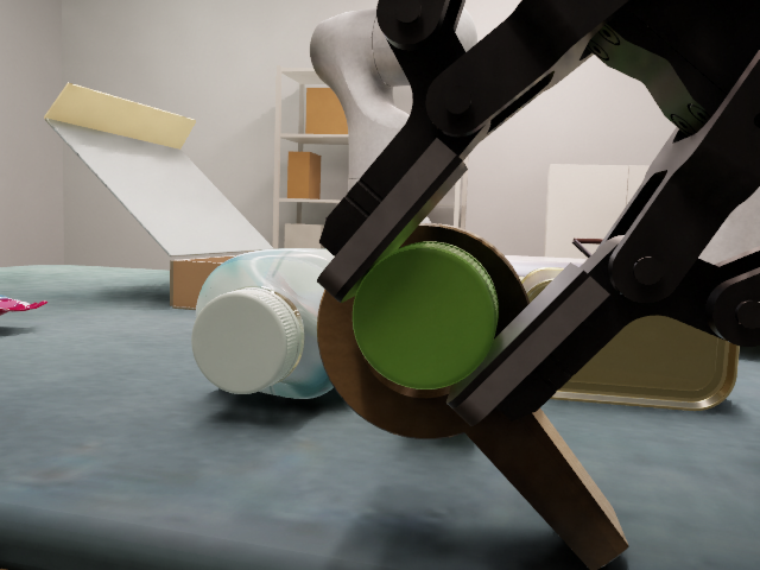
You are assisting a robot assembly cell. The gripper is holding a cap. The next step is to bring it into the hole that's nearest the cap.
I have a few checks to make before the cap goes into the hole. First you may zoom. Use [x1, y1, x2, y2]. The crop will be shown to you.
[280, 80, 650, 450]
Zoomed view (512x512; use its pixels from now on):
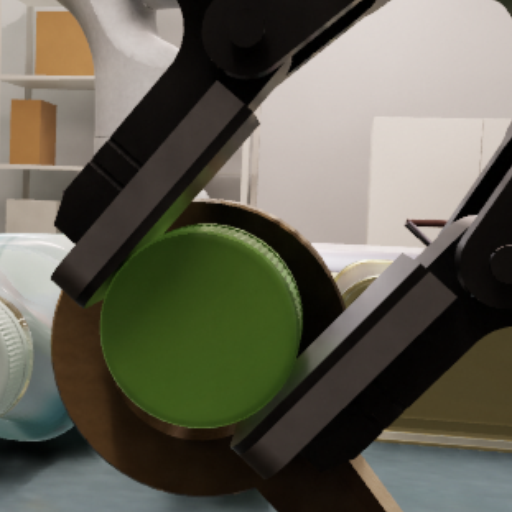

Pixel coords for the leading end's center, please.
(207, 316)

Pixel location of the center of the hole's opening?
(196, 350)

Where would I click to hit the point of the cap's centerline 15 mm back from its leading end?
(197, 330)

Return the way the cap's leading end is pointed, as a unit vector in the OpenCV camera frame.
[0.17, -0.10, 0.98]

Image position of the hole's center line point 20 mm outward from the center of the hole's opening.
(182, 372)

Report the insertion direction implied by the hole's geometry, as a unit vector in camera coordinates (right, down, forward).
[0.17, -0.09, 0.98]

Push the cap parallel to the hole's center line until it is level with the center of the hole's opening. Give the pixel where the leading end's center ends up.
(211, 312)

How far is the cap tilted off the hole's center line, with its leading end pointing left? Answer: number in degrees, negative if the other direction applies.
0

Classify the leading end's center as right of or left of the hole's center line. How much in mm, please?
right, 2.3 mm

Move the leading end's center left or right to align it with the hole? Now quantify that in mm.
left, 2.3 mm

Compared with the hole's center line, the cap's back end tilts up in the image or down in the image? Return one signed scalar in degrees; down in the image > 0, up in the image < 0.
1

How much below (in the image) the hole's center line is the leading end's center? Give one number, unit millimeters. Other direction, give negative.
-6.6

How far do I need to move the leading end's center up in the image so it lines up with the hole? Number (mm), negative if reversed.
-6.6

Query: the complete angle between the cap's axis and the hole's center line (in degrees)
1°

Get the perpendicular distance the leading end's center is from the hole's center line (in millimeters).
7.0 mm
